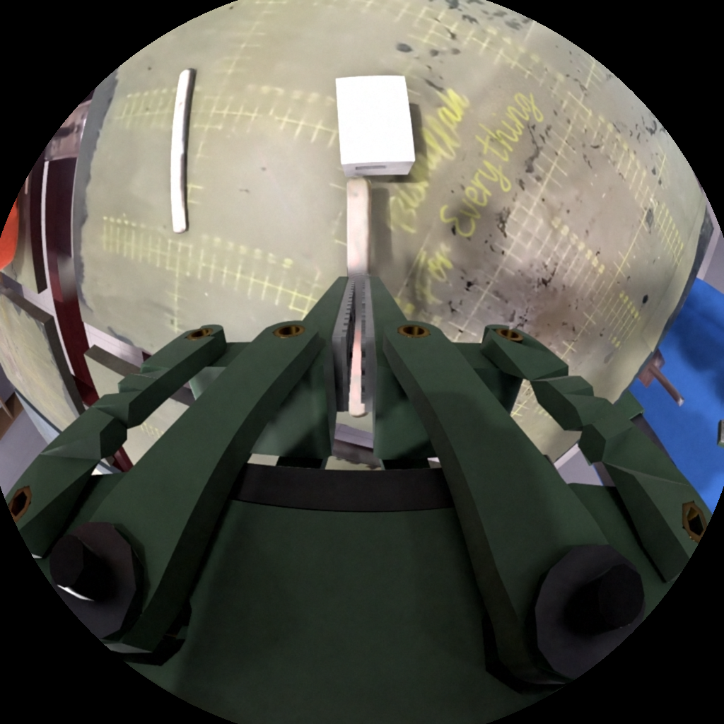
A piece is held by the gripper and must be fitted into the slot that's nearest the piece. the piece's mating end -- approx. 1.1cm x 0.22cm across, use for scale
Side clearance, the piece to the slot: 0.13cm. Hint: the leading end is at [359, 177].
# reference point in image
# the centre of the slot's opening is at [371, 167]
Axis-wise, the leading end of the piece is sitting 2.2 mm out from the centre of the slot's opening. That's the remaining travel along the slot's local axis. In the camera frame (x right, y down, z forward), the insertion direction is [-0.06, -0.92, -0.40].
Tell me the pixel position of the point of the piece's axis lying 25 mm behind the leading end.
[359, 228]
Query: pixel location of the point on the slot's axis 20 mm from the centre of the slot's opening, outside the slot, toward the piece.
[374, 209]
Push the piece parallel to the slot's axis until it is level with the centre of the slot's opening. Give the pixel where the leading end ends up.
[358, 173]
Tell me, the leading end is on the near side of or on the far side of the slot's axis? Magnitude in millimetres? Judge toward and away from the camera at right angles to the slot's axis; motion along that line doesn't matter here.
7.6 mm to the far side
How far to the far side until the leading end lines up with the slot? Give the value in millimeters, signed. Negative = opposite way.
-7.6
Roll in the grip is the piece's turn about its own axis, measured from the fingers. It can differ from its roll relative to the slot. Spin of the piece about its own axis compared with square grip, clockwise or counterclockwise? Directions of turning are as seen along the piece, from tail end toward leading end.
Clockwise
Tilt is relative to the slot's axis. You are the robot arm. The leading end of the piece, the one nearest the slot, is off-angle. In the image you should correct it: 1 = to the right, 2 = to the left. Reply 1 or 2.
2
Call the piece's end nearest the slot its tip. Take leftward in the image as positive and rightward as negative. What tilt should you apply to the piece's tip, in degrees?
4°
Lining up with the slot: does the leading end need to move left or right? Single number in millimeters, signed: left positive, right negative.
-5.5
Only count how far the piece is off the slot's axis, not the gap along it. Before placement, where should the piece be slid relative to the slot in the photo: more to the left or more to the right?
It should be slid more to the right.
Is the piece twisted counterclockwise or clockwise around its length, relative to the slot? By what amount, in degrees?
10 degrees clockwise
